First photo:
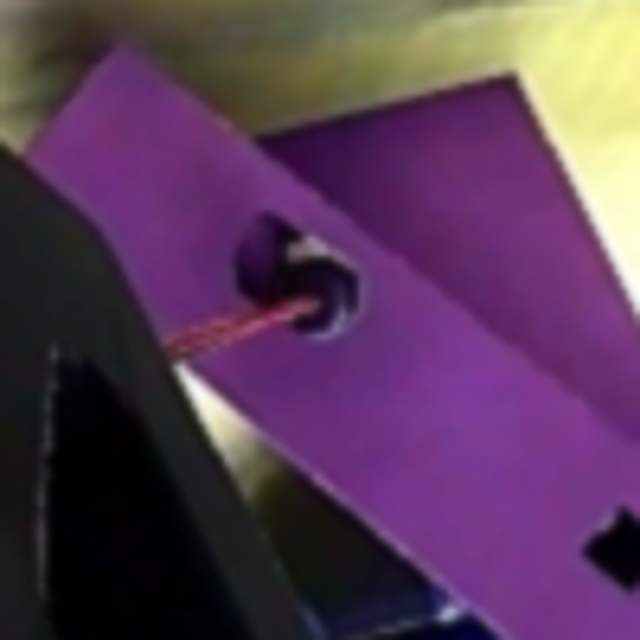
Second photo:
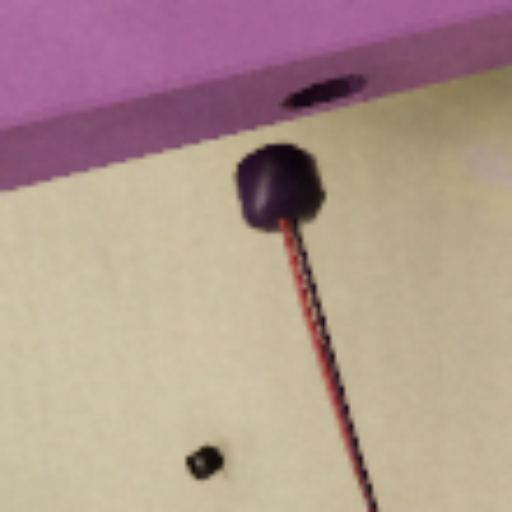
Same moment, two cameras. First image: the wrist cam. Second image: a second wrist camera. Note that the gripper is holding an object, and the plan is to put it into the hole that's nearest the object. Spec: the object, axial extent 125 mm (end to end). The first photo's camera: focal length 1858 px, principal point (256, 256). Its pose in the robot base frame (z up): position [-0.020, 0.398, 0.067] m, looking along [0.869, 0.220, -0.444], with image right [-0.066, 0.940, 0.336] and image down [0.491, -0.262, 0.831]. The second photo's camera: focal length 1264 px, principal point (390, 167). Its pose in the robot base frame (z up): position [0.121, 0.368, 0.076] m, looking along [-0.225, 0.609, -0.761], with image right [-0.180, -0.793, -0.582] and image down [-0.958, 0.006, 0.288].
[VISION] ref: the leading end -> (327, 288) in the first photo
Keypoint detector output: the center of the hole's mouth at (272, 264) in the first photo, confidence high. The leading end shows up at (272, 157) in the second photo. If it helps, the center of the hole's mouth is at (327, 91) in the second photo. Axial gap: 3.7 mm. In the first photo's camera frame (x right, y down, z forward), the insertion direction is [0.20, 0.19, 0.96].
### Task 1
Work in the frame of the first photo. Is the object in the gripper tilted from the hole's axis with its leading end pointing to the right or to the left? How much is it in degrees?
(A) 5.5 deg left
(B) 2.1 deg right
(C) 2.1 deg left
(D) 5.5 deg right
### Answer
D
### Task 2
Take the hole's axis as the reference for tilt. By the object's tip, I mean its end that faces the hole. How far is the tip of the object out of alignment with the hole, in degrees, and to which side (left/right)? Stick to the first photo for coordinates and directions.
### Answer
5.5 degrees, right
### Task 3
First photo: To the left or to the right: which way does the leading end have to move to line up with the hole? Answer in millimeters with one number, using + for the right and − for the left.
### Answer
-4.9
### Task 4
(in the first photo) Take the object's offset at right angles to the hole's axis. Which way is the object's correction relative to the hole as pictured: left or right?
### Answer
Left
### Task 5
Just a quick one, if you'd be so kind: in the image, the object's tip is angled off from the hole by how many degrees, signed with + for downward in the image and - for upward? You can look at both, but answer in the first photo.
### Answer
-13.8°
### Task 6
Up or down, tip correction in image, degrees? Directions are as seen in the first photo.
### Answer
Down 13.8°
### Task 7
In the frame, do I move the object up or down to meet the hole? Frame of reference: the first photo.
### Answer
up
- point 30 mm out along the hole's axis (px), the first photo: (181, 173)
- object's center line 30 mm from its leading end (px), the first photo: (203, 323)
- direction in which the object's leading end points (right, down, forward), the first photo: [0.28, -0.05, 0.96]
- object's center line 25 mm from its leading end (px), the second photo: (374, 476)
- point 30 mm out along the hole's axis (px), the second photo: (457, 472)
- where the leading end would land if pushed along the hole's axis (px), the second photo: (257, 112)
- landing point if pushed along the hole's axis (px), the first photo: (335, 297)
